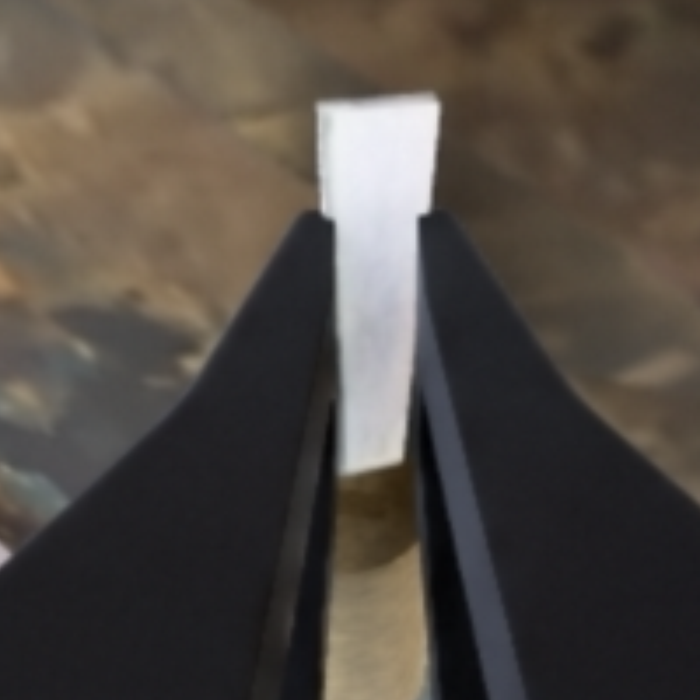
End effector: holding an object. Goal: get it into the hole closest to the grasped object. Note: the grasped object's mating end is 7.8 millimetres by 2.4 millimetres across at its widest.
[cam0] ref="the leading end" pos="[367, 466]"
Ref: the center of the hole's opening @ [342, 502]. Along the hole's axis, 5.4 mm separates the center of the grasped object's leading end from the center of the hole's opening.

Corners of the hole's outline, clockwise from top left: [301, 483], [390, 495], [385, 520], [294, 508]
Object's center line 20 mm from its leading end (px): [371, 289]
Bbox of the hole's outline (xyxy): [294, 483, 390, 520]
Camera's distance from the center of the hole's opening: 12.8 cm
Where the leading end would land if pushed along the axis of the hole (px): [367, 500]
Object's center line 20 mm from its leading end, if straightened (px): [367, 319]
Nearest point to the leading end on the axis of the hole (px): [341, 468]
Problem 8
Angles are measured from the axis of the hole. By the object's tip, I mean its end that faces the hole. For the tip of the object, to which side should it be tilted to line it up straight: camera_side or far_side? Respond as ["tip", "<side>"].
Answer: ["tip", "far_side"]
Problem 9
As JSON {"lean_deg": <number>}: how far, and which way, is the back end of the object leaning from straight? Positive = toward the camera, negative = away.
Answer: {"lean_deg": -12}
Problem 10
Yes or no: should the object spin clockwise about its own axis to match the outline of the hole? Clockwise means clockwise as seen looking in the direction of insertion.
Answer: Yes
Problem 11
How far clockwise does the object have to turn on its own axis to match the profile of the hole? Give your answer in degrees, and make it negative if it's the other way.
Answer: +17
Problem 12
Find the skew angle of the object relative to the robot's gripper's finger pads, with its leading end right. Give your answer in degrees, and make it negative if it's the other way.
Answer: -1
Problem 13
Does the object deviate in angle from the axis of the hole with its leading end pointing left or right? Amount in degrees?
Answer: 1° left
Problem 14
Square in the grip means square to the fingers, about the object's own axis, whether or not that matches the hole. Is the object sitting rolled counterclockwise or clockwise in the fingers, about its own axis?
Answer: Counterclockwise
